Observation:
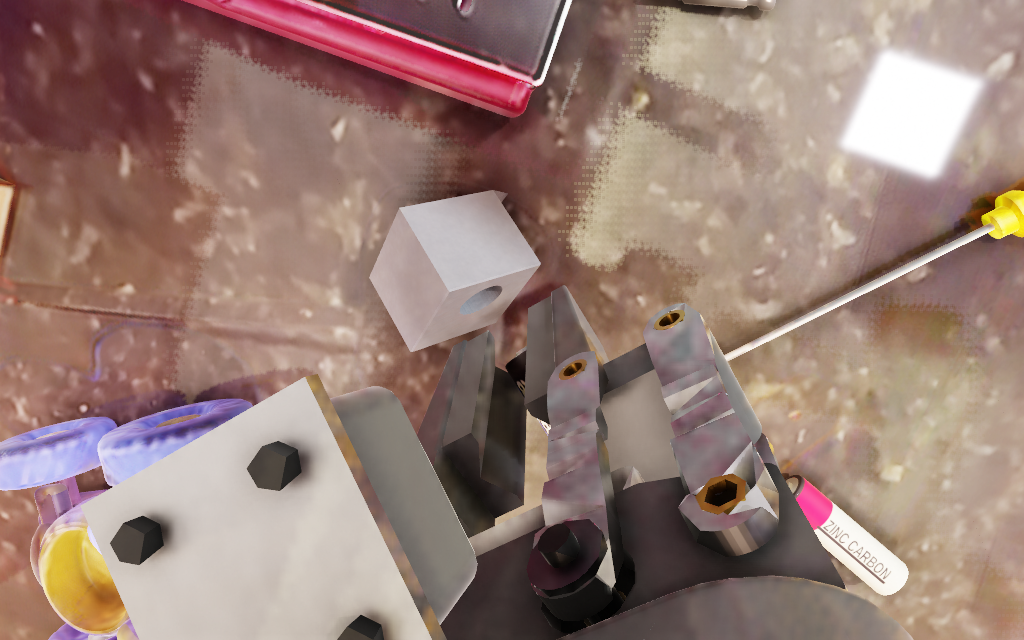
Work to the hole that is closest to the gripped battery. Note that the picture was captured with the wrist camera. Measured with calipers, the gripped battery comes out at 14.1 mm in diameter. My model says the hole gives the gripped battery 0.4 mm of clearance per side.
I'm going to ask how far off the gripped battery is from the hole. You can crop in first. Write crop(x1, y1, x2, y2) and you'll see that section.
crop(410, 200, 580, 370)
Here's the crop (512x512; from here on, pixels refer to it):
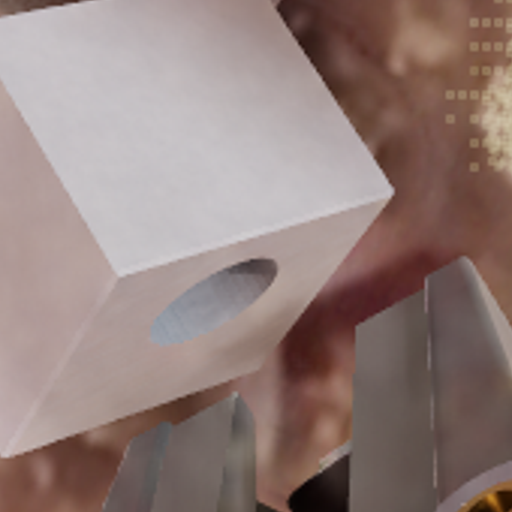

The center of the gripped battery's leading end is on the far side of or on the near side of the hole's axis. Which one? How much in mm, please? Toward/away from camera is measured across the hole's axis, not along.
near side, 3.8 mm

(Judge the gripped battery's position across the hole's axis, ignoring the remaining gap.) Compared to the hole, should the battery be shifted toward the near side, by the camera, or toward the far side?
Toward the far side, 3.8 mm.

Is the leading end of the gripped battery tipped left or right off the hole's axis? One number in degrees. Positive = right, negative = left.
-1

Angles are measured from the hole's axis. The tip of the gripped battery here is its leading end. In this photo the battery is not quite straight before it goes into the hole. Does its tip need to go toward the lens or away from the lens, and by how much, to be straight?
Away from the lens, 7°

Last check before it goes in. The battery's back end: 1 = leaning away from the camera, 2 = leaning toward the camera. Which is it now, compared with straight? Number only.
1

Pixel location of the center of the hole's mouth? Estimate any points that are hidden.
(214, 302)

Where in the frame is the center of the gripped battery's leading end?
(338, 450)

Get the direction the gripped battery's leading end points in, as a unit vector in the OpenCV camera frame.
[-0.53, -0.83, 0.15]

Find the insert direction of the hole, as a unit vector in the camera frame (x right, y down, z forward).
[-0.51, -0.82, 0.28]

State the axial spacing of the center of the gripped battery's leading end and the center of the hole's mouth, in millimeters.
20.6 mm

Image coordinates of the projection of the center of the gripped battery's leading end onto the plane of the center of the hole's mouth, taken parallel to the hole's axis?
(232, 276)

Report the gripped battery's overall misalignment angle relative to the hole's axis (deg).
8°
